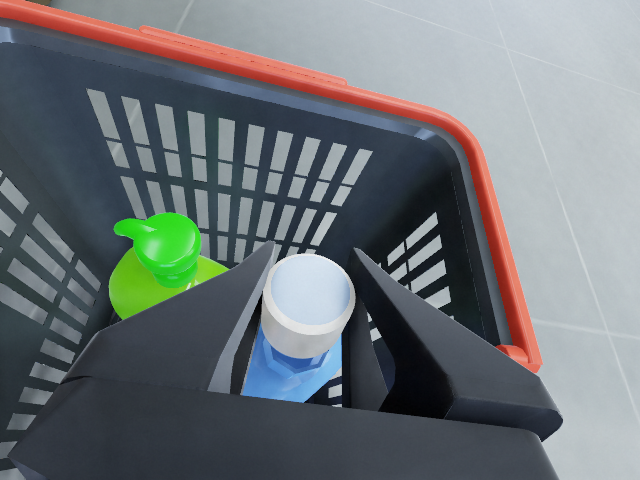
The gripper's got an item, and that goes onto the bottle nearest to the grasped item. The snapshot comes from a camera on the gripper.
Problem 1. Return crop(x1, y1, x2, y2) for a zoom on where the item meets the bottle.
crop(230, 240, 380, 390)
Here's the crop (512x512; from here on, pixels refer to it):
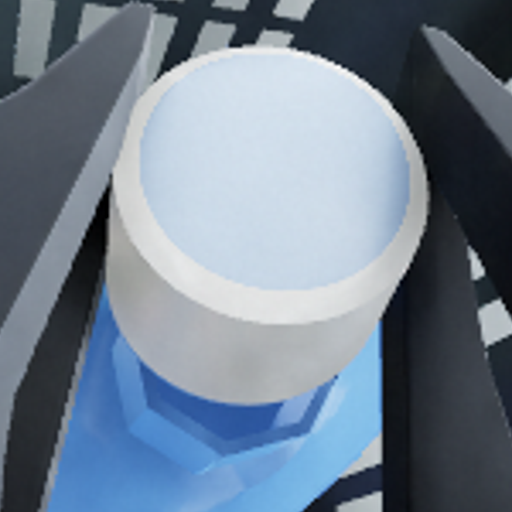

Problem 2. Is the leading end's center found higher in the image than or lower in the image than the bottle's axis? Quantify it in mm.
higher, 6.0 mm

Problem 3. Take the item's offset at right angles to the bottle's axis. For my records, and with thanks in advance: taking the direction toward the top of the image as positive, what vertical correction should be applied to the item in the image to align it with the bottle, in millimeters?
-6.0 mm

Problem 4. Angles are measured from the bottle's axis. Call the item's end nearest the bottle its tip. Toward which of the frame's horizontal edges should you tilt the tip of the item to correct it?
Toward the top edge

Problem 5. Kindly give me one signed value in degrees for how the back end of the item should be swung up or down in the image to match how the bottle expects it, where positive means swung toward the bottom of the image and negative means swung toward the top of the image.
+11.7°

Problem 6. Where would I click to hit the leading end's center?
(245, 269)

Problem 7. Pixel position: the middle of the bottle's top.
(240, 337)

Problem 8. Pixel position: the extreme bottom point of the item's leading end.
(245, 408)

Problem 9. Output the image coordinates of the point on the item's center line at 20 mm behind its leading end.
(274, 171)

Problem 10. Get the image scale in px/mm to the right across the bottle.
9.1

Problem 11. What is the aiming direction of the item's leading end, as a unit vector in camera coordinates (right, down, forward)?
[-0.18, 0.64, 0.75]

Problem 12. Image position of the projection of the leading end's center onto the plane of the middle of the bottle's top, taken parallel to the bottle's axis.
(235, 281)

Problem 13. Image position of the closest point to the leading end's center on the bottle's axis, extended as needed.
(251, 326)

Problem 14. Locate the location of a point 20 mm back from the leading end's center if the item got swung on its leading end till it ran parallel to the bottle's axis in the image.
(290, 214)

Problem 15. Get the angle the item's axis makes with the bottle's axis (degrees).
12.5 degrees

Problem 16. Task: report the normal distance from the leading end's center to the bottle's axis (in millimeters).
6.0 mm
